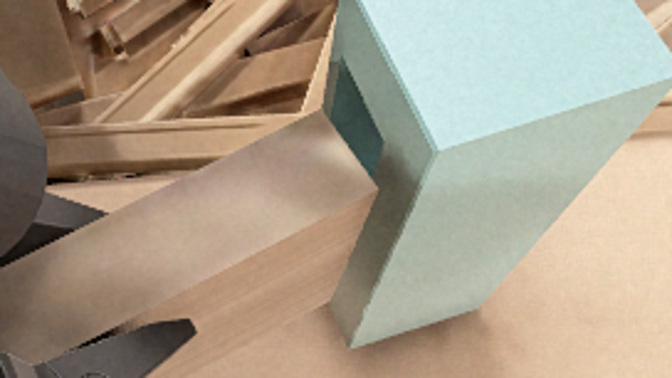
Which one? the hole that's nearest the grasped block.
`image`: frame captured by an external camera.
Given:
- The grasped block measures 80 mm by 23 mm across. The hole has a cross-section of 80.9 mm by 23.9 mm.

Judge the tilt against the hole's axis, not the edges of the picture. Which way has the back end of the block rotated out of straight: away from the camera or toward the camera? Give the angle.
Toward the camera, 6°
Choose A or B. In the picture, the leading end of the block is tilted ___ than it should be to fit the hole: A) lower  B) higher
B
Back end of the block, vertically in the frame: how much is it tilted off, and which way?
10°, down
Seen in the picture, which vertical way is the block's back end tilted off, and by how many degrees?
Down, 10°
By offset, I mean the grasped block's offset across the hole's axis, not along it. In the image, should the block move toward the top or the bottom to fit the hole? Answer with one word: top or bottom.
top
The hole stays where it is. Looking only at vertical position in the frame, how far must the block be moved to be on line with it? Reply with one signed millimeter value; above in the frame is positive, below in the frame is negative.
+9.5 mm
